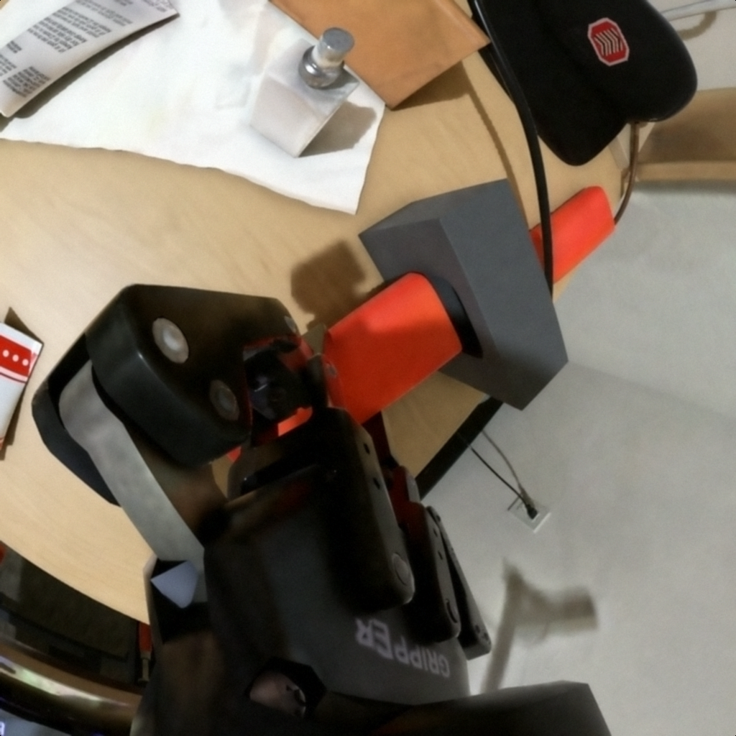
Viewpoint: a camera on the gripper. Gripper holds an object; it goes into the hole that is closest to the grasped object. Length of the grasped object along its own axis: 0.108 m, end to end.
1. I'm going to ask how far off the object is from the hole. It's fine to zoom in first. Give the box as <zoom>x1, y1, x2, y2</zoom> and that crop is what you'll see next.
<zoom>250, 150, 570, 470</zoom>
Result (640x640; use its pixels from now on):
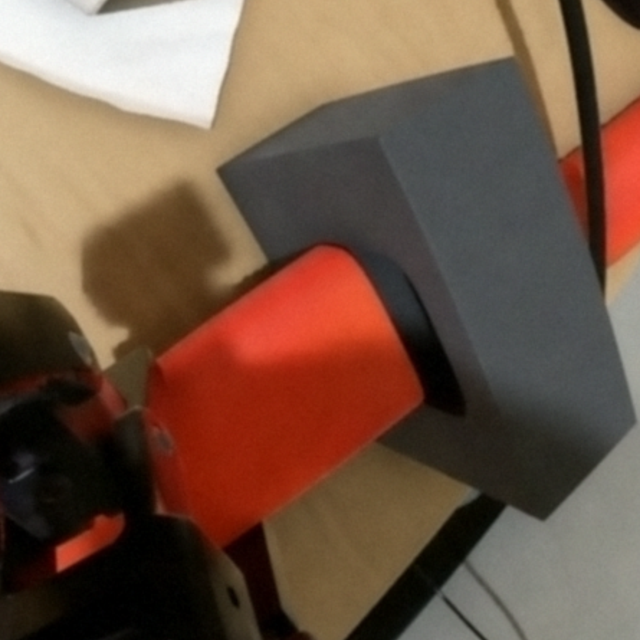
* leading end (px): (372, 323)
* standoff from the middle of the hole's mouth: 0.3 cm
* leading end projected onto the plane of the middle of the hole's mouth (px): (381, 317)
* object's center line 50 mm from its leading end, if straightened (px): (191, 464)

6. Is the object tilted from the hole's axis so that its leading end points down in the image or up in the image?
down

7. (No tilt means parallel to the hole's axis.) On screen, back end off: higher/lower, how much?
Higher, 2°

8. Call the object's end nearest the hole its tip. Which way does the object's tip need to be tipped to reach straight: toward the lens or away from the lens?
Away from the lens, by 4°.

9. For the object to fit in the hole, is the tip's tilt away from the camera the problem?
No

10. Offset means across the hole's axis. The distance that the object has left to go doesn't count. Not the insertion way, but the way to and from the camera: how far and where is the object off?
5 mm too far from the camera
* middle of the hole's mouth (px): (409, 336)
